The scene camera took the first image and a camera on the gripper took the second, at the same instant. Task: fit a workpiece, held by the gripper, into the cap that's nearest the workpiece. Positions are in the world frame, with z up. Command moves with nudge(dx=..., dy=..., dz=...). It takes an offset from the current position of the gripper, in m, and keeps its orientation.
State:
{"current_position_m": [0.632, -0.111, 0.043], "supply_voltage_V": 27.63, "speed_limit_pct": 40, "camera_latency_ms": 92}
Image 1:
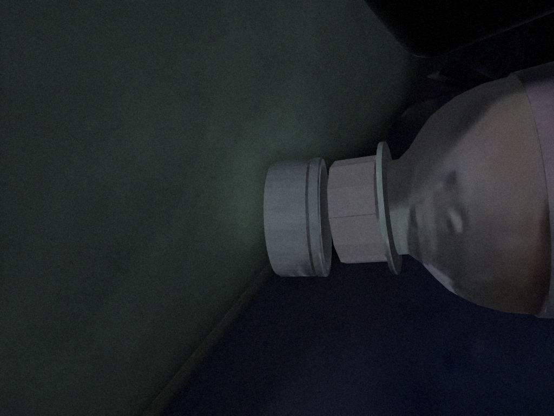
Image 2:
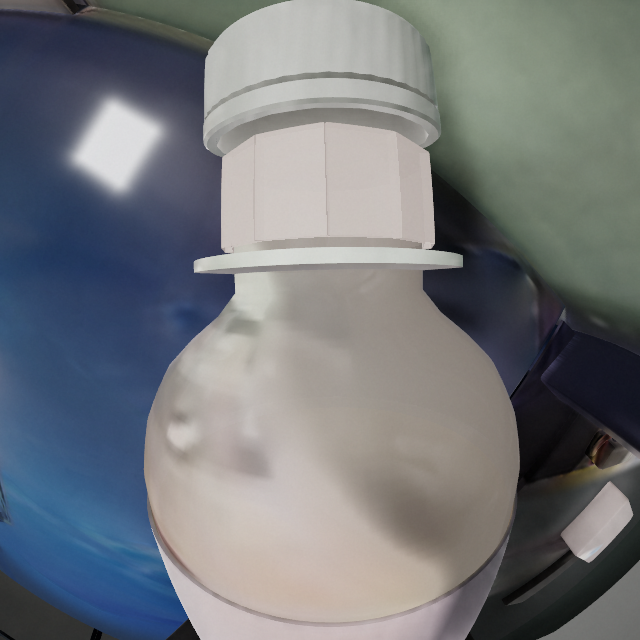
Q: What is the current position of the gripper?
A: [0.632, -0.111, 0.043]

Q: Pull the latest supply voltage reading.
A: 27.63 V

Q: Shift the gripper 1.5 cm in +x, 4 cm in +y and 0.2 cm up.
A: nudge(dx=0.015, dy=0.040, dz=0.002)
